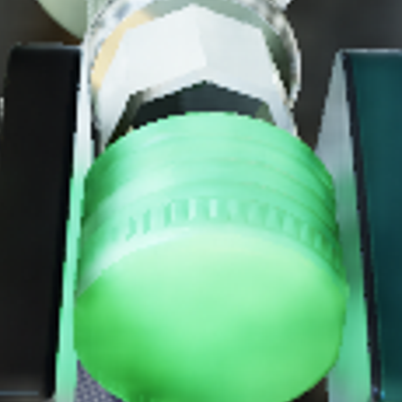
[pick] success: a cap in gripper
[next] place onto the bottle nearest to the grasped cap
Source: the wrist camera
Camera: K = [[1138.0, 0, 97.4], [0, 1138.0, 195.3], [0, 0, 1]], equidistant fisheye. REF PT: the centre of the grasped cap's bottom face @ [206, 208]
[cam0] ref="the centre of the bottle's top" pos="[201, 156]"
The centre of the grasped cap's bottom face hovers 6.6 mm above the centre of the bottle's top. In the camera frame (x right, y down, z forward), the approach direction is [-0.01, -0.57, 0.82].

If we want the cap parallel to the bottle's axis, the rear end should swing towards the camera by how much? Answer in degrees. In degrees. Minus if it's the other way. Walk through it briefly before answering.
If it were straight, the cap would be seen about 36° from end-on
It's seen about 41° from end-on
Its rear end leans 41 - 36 = 5° away from the camera, so its leading end points towards the camera
So: 5

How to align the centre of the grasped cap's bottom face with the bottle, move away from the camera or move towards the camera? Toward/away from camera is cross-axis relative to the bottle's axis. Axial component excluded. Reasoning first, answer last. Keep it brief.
Leading end at [206, 208], bottle at [201, 156]
Gap along the axis ≈ 6.6 mm
Pushed straight on, it lands at [200, 171]
Its miss has a component of 14.9 px away from the camera
Scale that way ≈ 8.15 px/mm
Offset = 14.9 / 8.15 = 1.8 mm
So: towards

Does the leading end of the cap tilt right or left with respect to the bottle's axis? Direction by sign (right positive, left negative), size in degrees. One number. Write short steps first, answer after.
Leading end at [206, 208]
10 mm back along its center line: [209, 281]
If it were straight, that would be at [215, 272]
The difference has a component of 7.3 px left
At about 10.97 px/mm, that's 7.3 / 10.97 = 0.7 mm
Its rear end leans asin(0.7 / 10) = 4° that way, so its leading end points right
So: 4

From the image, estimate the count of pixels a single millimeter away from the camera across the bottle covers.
8.2

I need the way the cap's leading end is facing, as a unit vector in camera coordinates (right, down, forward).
[0.04, -0.65, 0.76]

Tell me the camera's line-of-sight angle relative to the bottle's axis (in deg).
33°

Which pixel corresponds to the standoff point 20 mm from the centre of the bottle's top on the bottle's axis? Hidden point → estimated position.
[220, 280]

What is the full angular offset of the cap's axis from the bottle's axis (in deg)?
6°
